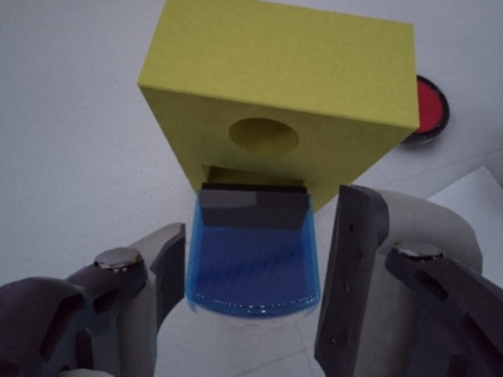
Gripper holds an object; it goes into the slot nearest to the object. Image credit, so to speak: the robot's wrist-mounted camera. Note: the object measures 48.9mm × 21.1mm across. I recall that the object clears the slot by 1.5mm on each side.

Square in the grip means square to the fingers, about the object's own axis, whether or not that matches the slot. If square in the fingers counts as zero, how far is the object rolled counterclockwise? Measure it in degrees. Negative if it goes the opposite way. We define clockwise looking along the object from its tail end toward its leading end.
+0.3

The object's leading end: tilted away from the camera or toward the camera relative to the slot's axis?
Away

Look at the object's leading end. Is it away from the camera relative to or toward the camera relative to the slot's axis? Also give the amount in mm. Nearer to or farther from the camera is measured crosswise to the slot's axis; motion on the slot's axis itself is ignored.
3.2 mm toward

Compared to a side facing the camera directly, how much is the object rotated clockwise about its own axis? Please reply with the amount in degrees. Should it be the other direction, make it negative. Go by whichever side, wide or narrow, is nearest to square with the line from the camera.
+2.2

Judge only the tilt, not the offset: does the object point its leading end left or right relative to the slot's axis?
Left

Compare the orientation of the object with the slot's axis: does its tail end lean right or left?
Right
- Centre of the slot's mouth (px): (255, 181)
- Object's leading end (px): (253, 195)
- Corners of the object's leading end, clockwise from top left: (202, 180), (306, 185), (299, 209), (205, 205)
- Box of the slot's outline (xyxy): [200, 164, 314, 197]
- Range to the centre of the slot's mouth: 13.0 cm
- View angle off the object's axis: 49.6 degrees
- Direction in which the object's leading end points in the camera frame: [0.02, -0.74, 0.67]
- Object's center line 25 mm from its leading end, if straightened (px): (245, 249)
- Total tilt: 24.4 degrees
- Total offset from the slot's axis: 3.2 mm
